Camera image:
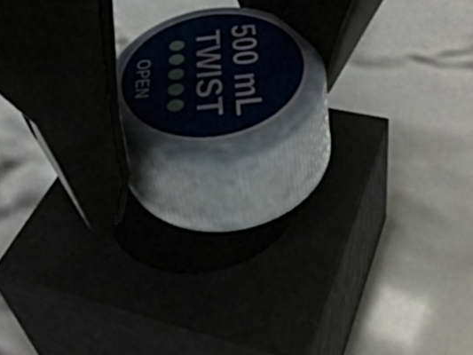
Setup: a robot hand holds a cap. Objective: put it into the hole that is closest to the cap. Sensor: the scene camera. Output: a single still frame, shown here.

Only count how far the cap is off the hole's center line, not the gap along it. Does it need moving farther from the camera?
Yes.

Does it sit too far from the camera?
No.

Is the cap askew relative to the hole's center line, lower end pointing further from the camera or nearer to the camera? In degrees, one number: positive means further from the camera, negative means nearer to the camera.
+1
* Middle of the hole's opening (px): (201, 189)
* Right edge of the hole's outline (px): (298, 168)
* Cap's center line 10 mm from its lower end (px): (217, 99)
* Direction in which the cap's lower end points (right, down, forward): [0.12, 0.69, 0.71]
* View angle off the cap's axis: 43 degrees
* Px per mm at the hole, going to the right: 6.2
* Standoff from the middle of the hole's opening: 11.2 mm
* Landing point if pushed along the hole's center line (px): (235, 197)
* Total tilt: 1 degree
